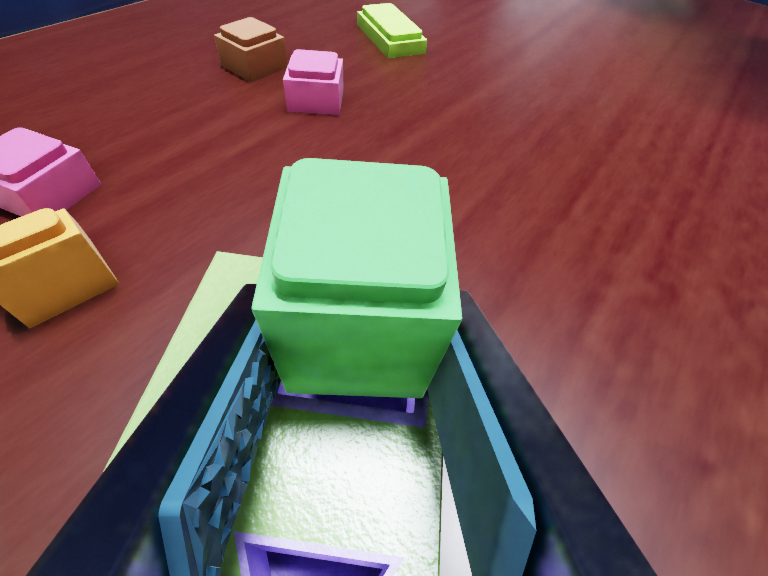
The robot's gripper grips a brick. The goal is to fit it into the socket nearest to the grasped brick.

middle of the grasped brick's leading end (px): [358, 333]
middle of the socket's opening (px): [356, 343]
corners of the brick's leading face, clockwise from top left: [302, 278], [418, 284], [423, 398], [285, 393]
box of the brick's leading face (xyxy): [285, 278, 423, 398]
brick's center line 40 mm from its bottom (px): [363, 227]
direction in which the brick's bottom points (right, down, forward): [-0.07, 0.54, 0.84]
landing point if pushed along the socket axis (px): [358, 341]

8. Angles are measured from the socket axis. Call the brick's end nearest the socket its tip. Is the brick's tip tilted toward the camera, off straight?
No.

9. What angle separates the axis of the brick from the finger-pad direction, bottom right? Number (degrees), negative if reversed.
0.1

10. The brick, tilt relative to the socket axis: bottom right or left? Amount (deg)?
left, 0.6°

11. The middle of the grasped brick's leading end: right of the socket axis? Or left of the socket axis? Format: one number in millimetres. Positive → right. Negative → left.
0.4

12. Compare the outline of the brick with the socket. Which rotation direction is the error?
Counterclockwise

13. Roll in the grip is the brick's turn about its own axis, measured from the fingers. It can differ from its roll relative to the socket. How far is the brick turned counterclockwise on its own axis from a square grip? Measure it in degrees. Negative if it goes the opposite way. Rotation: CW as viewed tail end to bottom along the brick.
-1.5
